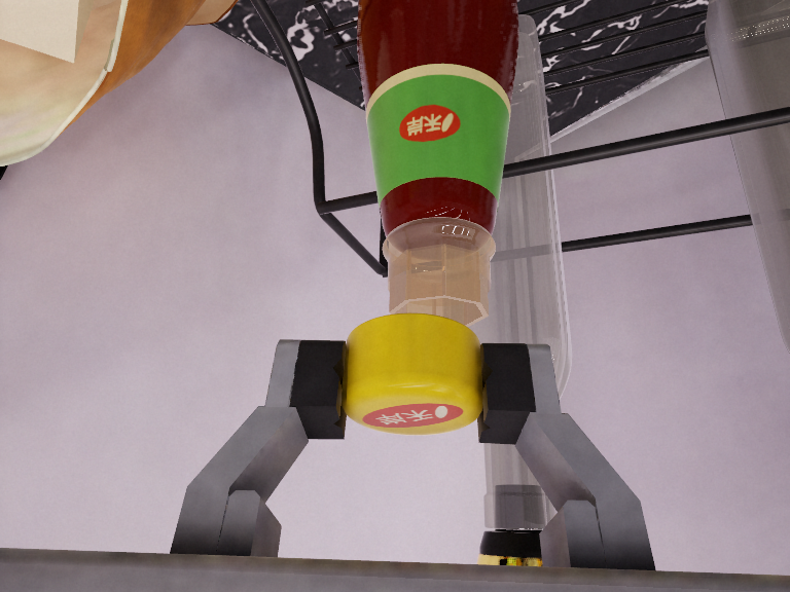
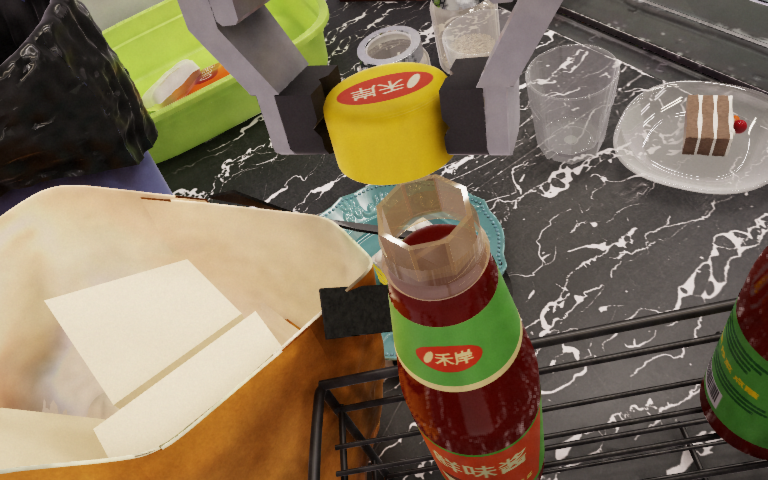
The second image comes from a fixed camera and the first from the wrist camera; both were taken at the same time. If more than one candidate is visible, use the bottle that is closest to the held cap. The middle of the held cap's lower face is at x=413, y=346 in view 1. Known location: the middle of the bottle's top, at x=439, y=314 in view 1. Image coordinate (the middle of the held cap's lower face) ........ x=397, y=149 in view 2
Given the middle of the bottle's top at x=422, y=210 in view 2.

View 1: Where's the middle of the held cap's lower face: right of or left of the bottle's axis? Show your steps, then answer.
Leading end at x=413, y=346, bottle at x=439, y=314
Gap along the axis ≈ 11.7 mm
Pushed straight on, it lands at x=413, y=299
Its miss has a component of 25.5 px left
Scale that way ≈ 4.01 px/mm
Offset = 25.5 / 4.01 = 6.4 mm
=> left
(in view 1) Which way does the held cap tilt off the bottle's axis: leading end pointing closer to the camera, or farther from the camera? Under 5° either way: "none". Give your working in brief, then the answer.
If it were straight, the held cap would be seen about 73° from end-on
It's seen about 63° from end-on
Its tail end leans 73 - 63 = 10° closer to the camera, so its leading end points farther from the camera
=> farther
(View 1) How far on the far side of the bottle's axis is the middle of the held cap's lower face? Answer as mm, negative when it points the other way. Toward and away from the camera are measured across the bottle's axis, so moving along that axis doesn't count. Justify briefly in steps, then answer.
View 1: leading end at x=413, y=346, bottle at x=439, y=314
View 2: leading end at x=397, y=149, bottle at x=422, y=210
Let g be the gap along the axis, d the offset away from view 1's camera, and s the offset to the right in view 1
s ≈ -6.4 mm
In view 1 it looks 7.5 mm out along the axis: 0.94 g + 0.35 d + 0.01 s = 7.5
In view 2 it looks 16.6 mm out along the axis: 0.67 g - 0.68 d - 0.28 s = 16.6
Solving: g = 11.8 mm, d = -10.1 mm
=> -10.1
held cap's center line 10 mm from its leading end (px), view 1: x=412, y=386
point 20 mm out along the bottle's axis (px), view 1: x=439, y=391
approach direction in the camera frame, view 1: [0.02, -0.93, 0.38]
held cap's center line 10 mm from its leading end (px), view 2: x=390, y=114
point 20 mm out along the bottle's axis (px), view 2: x=407, y=153
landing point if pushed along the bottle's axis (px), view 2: x=406, y=181
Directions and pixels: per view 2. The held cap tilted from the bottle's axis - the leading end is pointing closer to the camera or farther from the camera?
closer
